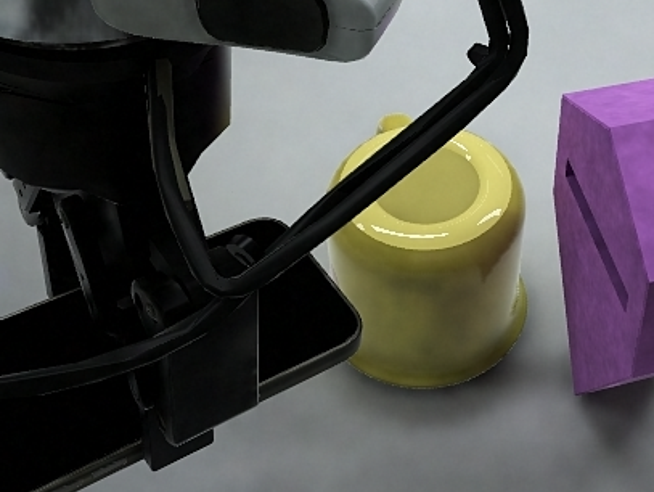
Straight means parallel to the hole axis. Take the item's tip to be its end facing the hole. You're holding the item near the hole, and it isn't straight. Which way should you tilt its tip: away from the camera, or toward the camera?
toward
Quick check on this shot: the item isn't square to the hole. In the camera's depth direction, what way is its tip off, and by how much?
Away from the camera, 17°
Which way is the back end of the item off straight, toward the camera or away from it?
Toward the camera, by 17°.
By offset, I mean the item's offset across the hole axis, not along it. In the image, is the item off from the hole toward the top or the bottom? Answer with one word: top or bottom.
top
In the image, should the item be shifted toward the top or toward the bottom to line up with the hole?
Toward the bottom
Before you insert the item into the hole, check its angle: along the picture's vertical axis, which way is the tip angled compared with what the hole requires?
Up
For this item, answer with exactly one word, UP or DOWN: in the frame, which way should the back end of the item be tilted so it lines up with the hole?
UP
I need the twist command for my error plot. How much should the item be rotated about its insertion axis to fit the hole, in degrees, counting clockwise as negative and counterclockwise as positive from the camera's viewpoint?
-2°
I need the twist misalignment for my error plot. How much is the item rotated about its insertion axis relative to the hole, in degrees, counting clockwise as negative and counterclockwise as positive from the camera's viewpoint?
2°
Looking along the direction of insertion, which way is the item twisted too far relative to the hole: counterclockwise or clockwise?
counterclockwise
